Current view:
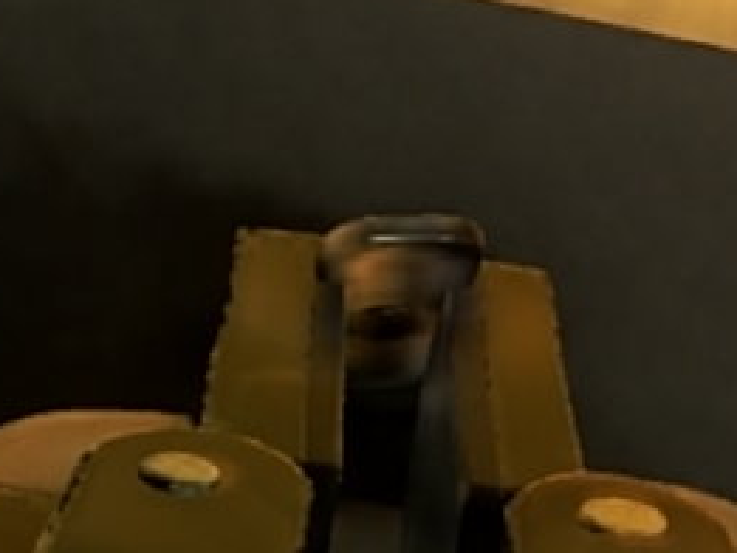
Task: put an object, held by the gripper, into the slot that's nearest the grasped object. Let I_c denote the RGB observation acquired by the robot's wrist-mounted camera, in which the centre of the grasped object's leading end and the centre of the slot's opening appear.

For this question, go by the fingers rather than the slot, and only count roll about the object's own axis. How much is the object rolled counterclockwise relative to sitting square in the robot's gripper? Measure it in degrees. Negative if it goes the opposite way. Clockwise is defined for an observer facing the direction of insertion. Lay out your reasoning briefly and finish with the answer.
Across its leading end, its midline runs from (299, 381) to (423, 376)
Square in the fingers, that would run from (299, 370) to (423, 387)
So it's rolled about 10° counterclockwise
Answer: +10
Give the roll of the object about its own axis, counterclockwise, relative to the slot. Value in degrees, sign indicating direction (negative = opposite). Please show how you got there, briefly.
Across its leading end, its midline runs from (299, 381) to (423, 376)
Matched to the slot, that would run from (299, 367) to (423, 390)
So it's rolled about 13° counterclockwise
Answer: +13
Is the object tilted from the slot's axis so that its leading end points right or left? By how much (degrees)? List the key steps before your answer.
Leading end at (361, 378)
20 mm back along its center line: (399, 265)
If it were straight, that would be at (402, 265)
The difference has a component of 2.8 px left
At about 16.24 px/mm, that's 2.8 / 16.24 = 0.2 mm
Its tail end leans asin(0.2 / 20) = 1° that way, so its leading end points right
Answer: 1° right
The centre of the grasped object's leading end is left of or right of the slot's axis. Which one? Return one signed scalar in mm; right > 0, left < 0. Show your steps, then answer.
Leading end at (361, 378), slot at (396, 401)
Gap along the axis ≈ 2.1 mm
Pushed straight in, it lands at (357, 389)
Its miss has a component of 40.1 px left
Scale that way ≈ 14.61 px/mm
Offset = 40.1 / 14.61 = 2.7 mm
Answer: -2.7
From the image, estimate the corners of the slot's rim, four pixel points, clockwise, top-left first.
(317, 362), (482, 394), (475, 440), (308, 409)
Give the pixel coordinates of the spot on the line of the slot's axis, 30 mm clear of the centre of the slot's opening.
(465, 228)
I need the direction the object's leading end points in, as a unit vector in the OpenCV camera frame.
[-0.19, 0.45, 0.87]
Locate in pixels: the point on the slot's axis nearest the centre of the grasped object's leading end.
(400, 390)
